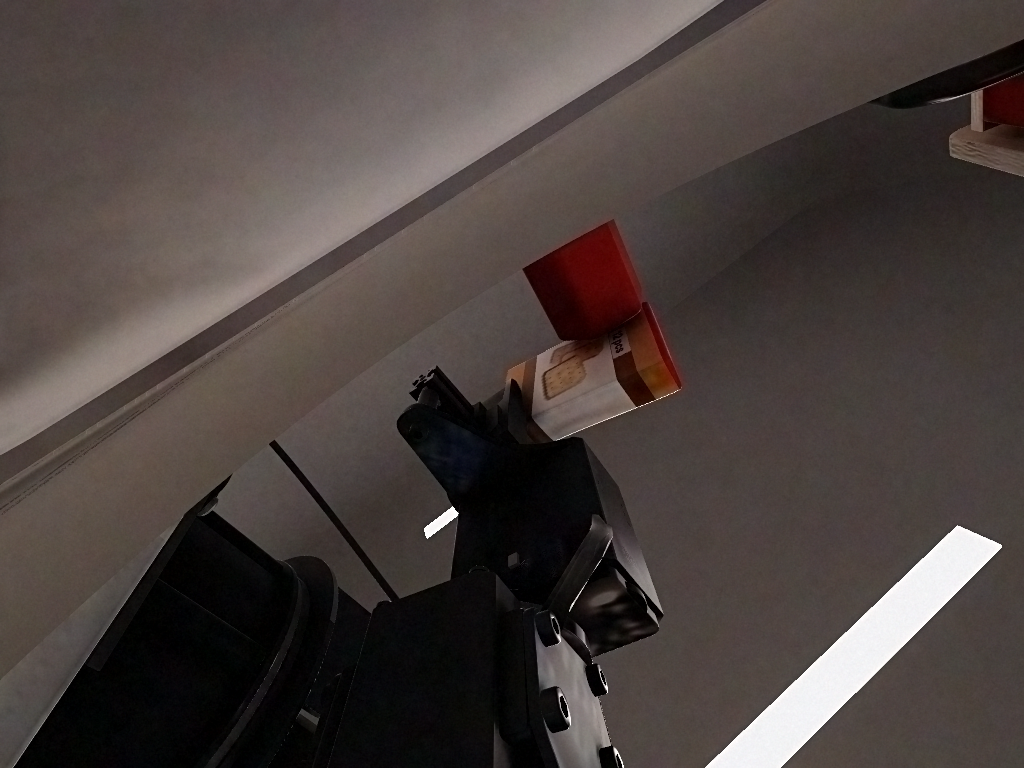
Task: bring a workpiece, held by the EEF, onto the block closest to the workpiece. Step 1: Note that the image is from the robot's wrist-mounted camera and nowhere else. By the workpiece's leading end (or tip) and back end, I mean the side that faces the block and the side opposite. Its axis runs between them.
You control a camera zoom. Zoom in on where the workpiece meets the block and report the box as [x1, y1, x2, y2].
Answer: [370, 170, 700, 500]
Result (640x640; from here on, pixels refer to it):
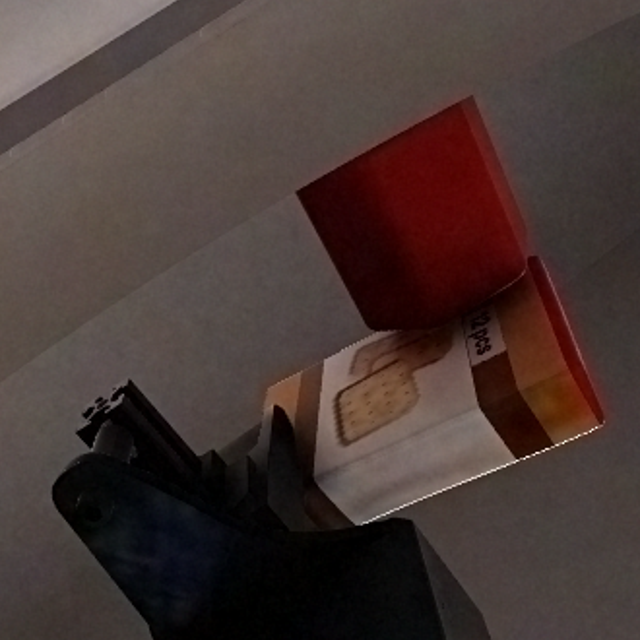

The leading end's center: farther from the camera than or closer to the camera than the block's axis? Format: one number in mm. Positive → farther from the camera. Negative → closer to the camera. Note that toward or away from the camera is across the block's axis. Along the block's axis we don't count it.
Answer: -20.2

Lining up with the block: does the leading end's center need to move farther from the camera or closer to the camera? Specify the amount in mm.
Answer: Farther, 20.2 mm

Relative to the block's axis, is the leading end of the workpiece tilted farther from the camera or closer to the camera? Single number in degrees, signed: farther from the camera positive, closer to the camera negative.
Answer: -1

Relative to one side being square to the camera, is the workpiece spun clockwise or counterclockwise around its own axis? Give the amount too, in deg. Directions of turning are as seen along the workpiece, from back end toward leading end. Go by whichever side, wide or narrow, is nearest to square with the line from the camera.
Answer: Counterclockwise, 18°

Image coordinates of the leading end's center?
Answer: [389, 376]

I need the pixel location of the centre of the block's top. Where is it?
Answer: [448, 282]

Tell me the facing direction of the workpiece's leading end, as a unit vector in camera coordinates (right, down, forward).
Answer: [-0.56, -0.71, -0.42]

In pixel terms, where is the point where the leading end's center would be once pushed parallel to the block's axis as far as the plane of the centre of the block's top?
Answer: [379, 358]
